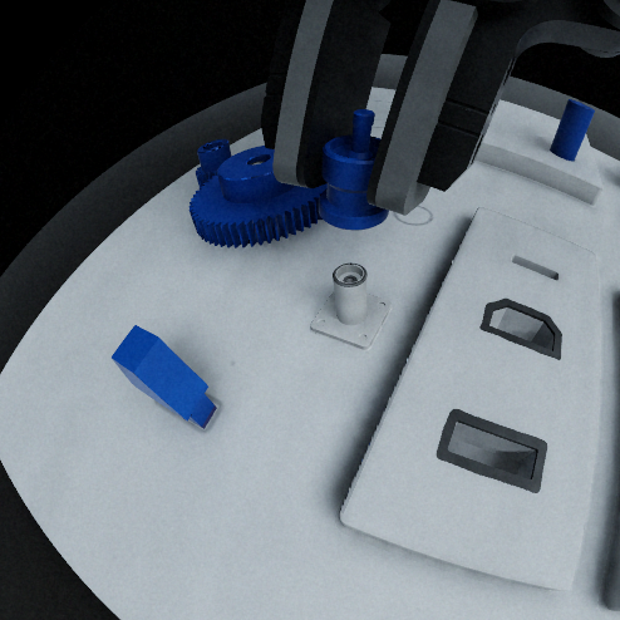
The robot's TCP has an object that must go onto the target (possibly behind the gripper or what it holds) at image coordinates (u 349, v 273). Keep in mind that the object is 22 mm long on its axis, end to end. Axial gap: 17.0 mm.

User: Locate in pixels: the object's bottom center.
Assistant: (353, 210)
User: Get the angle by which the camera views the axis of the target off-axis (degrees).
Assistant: 47
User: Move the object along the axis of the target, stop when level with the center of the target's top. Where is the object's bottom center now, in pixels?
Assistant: (354, 269)
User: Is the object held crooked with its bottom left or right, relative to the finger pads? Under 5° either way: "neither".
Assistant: neither
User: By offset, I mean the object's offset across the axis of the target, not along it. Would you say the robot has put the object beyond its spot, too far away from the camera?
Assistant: Yes
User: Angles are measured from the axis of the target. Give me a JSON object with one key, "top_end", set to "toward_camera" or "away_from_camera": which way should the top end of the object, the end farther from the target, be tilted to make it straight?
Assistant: {"top_end": "away_from_camera"}
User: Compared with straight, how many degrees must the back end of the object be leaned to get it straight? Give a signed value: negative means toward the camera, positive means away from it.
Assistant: +2°
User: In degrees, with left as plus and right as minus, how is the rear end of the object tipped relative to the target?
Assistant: -4°
